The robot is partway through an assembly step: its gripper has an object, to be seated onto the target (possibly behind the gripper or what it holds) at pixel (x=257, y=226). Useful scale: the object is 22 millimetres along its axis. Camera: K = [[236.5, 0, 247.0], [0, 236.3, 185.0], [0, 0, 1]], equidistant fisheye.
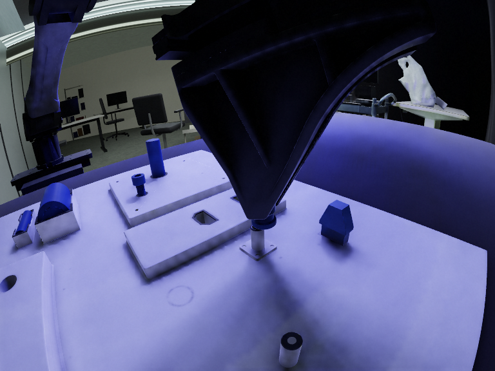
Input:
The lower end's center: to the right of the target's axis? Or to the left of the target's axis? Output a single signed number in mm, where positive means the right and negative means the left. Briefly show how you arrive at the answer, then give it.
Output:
Lower end at [264, 223], target at [257, 226]
Gap along the axis ≈ 2.2 mm
Pushed straight on, it lands at [264, 226]
Its miss has a component of 6.9 px to the right
Scale that way ≈ 1.69 px/mm
Offset = 6.9 / 1.69 = 4.1 mm
Answer: 4.1

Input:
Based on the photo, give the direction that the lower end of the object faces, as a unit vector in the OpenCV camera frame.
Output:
[0.07, 0.91, 0.42]

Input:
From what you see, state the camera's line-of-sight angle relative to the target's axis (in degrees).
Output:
56 degrees

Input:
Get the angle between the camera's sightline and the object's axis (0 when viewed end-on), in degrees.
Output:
56 degrees

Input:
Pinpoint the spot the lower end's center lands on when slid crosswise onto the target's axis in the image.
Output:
[257, 223]
